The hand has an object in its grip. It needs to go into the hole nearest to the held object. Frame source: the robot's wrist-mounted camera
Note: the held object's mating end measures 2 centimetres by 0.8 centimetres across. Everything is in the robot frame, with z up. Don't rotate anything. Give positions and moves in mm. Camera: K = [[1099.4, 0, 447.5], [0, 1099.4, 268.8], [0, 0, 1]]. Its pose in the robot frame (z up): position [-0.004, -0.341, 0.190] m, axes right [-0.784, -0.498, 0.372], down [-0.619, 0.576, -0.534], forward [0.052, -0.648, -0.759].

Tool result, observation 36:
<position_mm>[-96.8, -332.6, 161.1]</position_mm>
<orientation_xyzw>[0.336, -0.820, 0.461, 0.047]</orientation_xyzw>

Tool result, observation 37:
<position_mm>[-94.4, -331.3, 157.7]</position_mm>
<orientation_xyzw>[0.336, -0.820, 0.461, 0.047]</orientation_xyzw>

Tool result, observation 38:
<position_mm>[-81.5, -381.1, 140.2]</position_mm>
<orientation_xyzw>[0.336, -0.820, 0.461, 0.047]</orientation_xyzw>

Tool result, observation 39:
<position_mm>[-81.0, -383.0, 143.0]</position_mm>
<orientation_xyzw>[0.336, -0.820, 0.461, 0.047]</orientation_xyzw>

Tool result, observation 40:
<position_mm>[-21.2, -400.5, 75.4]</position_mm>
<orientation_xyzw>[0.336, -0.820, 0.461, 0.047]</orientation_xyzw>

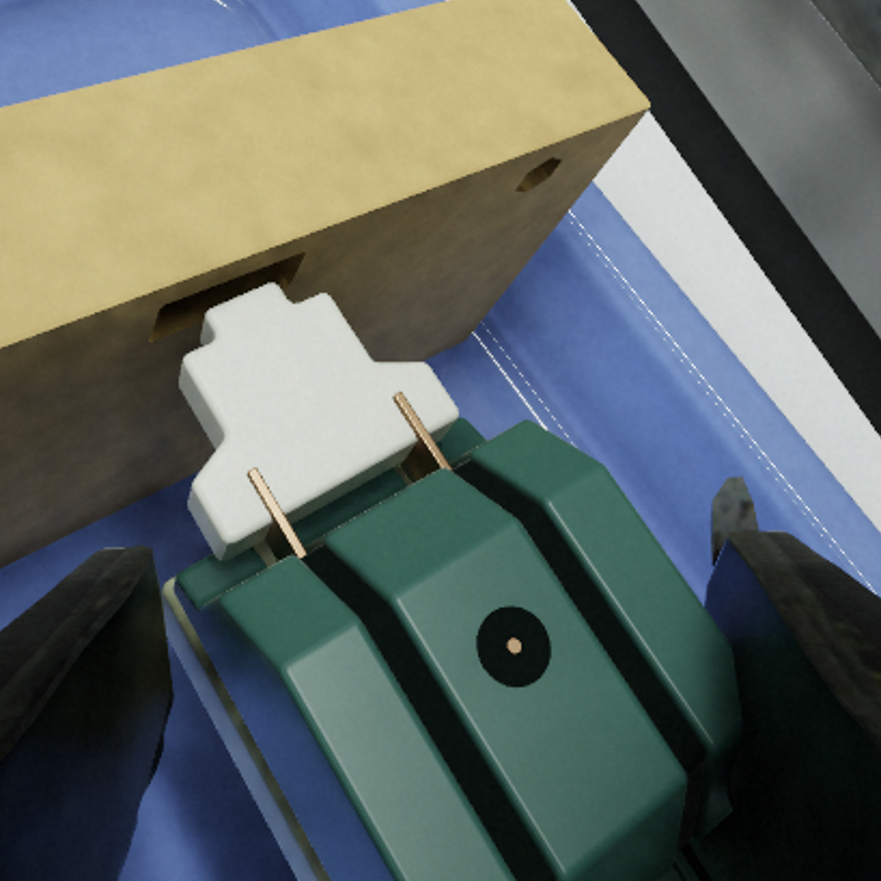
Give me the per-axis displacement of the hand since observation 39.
[59.8, -17.5, -67.6]
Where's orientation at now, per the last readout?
[0.336, -0.820, 0.461, 0.047]
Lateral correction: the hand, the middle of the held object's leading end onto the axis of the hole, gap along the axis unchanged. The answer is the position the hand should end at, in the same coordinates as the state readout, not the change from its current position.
[-21.8, -402.0, 72.5]
